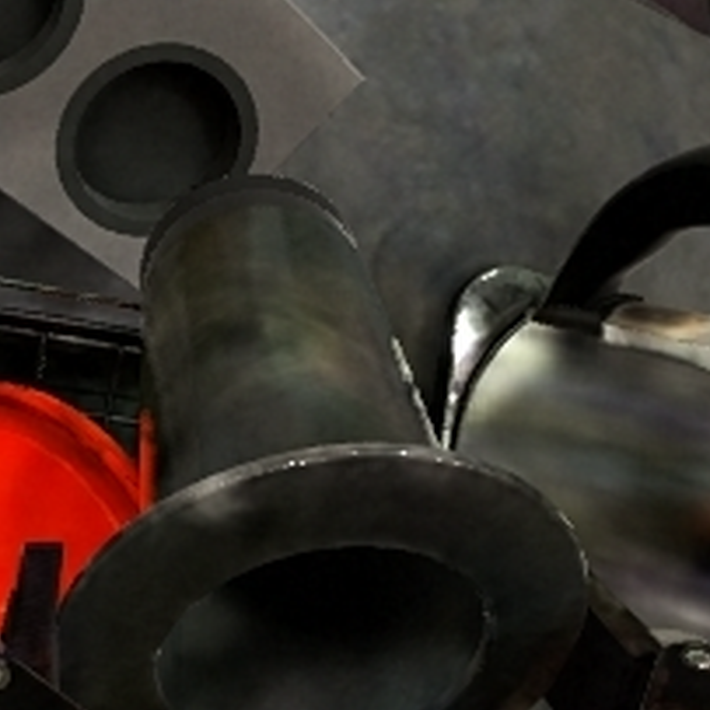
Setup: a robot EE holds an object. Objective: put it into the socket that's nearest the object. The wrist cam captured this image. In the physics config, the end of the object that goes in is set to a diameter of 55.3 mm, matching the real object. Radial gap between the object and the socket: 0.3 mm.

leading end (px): [249, 274]
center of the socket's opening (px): [159, 143]
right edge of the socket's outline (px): [241, 139]
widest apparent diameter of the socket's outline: 173 px
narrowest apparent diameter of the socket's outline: 153 px
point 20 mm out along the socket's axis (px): [176, 166]
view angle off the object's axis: 29°
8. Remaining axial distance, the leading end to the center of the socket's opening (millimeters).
Unclear from this far: probably 78 to 110 mm. A closer look would help.
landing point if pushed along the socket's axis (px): [163, 152]
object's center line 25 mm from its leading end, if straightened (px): [284, 326]
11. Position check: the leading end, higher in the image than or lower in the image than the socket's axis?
lower
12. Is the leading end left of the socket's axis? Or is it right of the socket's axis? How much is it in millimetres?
1.4 mm right
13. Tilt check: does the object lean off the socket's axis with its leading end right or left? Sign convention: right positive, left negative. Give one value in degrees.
13
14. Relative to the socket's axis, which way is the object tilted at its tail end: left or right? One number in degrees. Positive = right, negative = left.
-13
